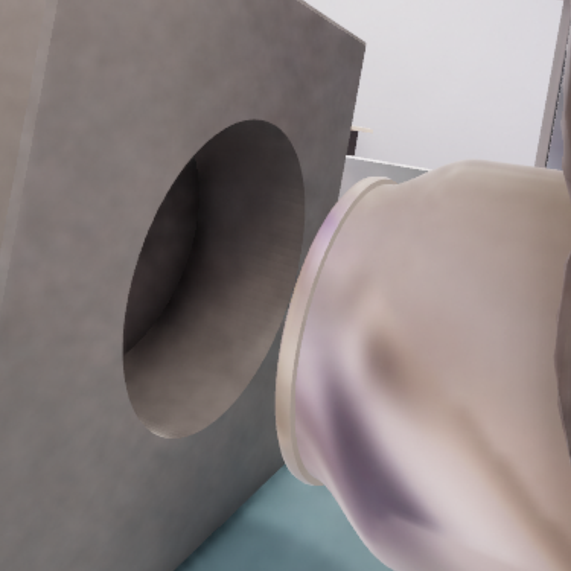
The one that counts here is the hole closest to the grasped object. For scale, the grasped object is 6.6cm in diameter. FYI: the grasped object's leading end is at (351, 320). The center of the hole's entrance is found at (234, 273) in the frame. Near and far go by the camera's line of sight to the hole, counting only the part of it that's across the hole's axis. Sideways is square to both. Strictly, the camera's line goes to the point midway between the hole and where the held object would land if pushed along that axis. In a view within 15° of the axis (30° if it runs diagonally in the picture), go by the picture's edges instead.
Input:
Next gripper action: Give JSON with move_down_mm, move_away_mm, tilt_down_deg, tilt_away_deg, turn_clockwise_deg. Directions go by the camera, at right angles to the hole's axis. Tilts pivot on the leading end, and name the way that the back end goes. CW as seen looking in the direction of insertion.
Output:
{"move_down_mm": -2.3, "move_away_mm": 6.0, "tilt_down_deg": 1, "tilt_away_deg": 4, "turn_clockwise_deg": 0}
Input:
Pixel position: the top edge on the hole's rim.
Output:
(281, 129)
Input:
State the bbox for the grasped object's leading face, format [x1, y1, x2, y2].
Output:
[271, 175, 402, 480]
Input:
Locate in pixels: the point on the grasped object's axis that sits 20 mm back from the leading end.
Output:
(457, 350)
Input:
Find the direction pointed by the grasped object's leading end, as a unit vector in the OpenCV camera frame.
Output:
[-0.89, -0.12, 0.44]
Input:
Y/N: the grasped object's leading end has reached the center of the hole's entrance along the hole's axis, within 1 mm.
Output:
no
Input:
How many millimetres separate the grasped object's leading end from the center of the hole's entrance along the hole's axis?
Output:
29.5 mm
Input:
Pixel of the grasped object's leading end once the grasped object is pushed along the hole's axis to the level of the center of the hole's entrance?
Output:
(217, 280)
